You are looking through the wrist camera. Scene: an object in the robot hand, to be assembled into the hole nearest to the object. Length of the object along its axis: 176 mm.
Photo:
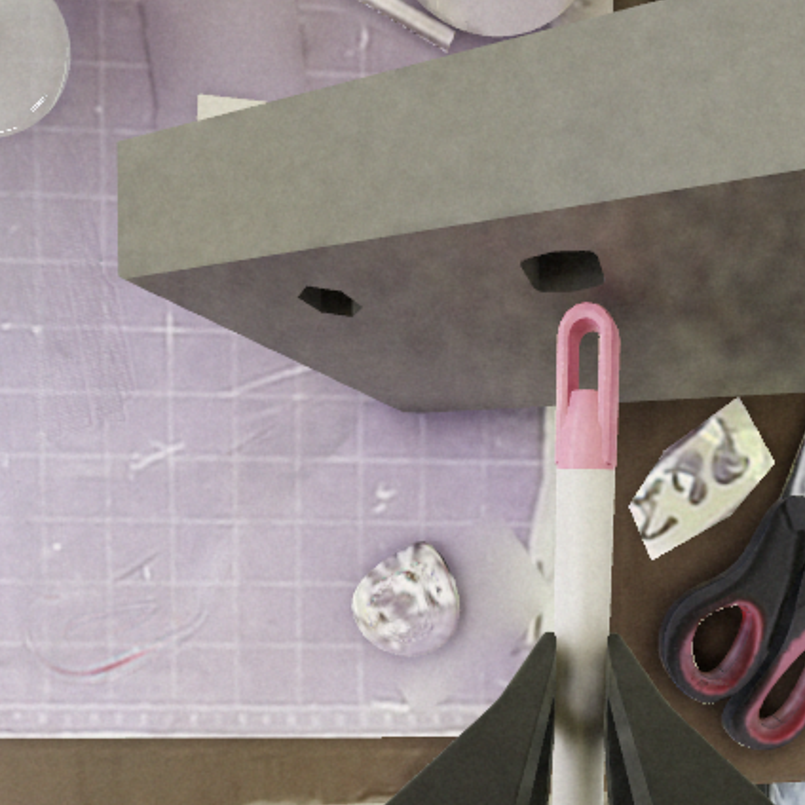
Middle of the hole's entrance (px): (563, 273)
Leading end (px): (590, 307)
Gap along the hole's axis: 3.2 mm
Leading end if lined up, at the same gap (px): (563, 290)
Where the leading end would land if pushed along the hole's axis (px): (590, 291)
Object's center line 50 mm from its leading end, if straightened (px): (584, 548)
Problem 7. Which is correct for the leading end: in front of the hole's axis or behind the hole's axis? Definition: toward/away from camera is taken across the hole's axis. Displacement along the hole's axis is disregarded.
Behind
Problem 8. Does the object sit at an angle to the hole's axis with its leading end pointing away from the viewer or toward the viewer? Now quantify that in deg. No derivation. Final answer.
Toward, 8 degrees
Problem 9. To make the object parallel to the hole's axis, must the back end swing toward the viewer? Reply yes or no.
Yes
